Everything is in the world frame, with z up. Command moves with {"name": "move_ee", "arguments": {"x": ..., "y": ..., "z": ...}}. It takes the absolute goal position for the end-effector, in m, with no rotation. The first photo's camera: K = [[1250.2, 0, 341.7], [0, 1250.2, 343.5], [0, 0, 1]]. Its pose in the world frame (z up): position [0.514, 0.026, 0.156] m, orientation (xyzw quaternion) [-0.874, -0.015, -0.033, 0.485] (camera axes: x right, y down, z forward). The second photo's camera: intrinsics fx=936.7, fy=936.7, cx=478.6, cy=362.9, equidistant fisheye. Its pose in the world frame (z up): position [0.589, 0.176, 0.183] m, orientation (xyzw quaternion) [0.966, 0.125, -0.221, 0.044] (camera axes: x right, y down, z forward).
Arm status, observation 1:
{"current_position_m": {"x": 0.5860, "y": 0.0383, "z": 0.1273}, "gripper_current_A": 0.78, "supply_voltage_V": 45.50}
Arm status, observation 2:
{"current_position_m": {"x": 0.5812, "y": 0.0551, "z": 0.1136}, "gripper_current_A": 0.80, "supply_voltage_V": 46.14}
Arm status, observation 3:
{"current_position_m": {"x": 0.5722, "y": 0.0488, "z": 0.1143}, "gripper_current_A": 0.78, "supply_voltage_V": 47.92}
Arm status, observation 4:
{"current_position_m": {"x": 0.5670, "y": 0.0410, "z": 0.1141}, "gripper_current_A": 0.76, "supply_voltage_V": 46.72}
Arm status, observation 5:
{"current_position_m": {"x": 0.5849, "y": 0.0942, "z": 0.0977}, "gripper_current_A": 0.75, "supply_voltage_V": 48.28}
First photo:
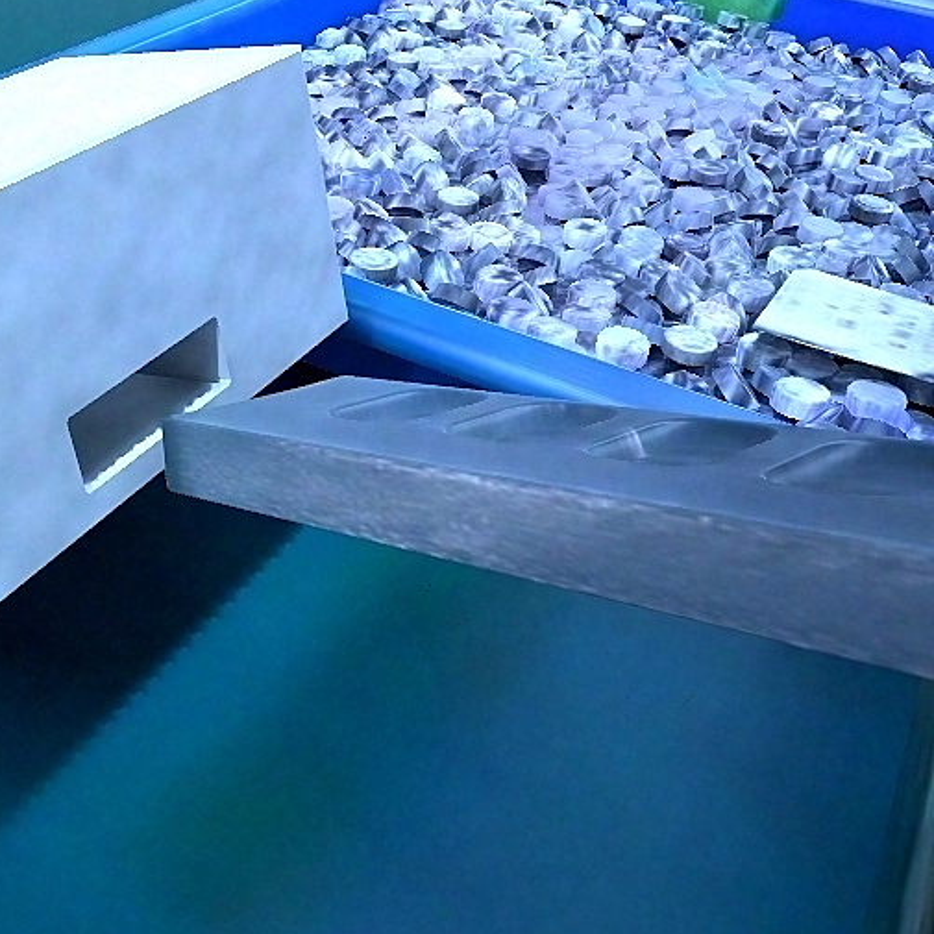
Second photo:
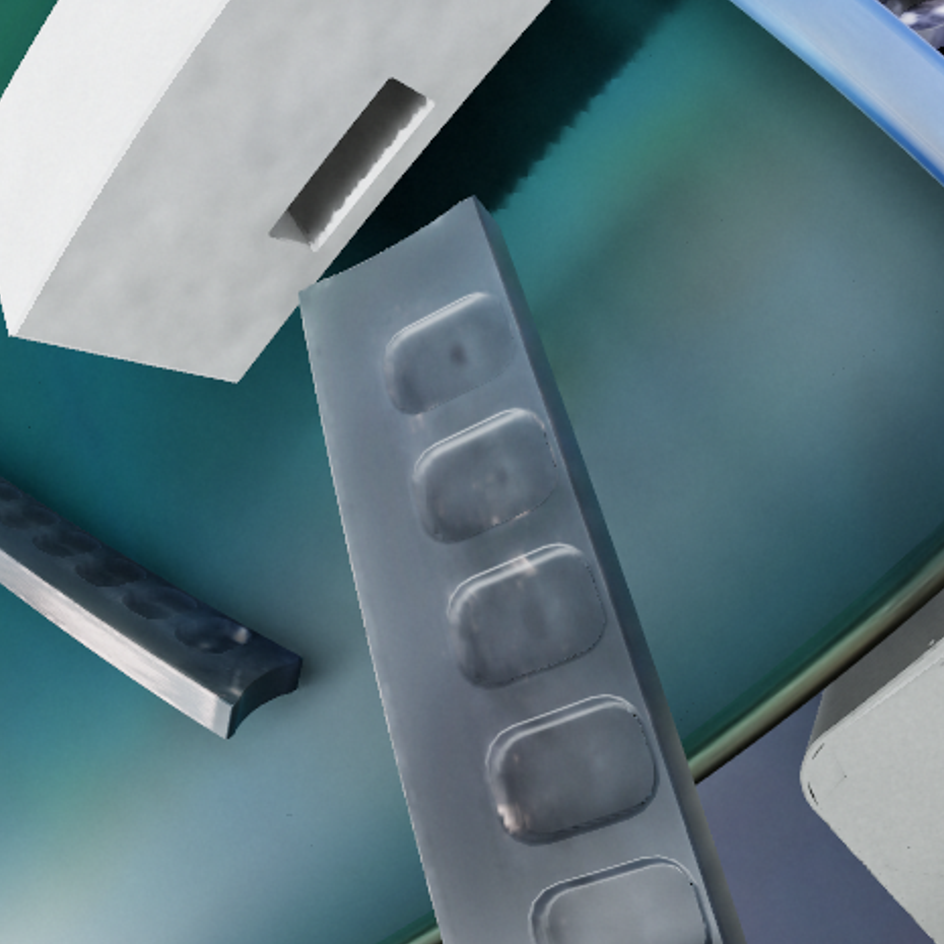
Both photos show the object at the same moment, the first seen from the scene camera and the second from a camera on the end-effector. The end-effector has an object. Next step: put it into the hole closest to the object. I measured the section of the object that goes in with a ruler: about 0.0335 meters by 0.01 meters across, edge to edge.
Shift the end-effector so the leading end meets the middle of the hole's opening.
{"name": "move_ee", "arguments": {"x": 0.5686, "y": 0.1071, "z": 0.0927}}
